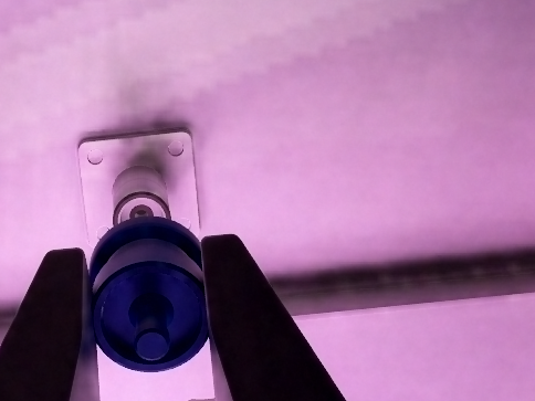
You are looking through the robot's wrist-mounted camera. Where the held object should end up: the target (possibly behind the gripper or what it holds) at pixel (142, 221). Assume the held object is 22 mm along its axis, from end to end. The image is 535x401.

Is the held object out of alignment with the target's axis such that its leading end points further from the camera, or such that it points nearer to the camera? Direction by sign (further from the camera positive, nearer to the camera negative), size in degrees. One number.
-1

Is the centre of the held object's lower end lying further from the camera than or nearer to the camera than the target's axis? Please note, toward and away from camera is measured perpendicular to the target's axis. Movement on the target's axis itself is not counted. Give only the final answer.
Nearer

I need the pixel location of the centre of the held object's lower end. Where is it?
[148, 270]

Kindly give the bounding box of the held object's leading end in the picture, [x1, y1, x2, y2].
[88, 214, 209, 323]

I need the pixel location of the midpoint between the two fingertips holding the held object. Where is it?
[138, 272]

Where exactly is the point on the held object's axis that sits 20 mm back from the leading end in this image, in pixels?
[152, 337]

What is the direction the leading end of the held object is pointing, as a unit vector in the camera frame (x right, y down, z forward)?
[0.02, -0.34, 0.94]

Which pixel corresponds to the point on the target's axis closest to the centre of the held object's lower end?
[147, 286]

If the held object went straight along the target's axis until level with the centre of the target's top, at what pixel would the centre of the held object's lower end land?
[143, 207]

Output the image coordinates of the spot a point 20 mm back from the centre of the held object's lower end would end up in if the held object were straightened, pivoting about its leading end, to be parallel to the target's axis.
[154, 333]
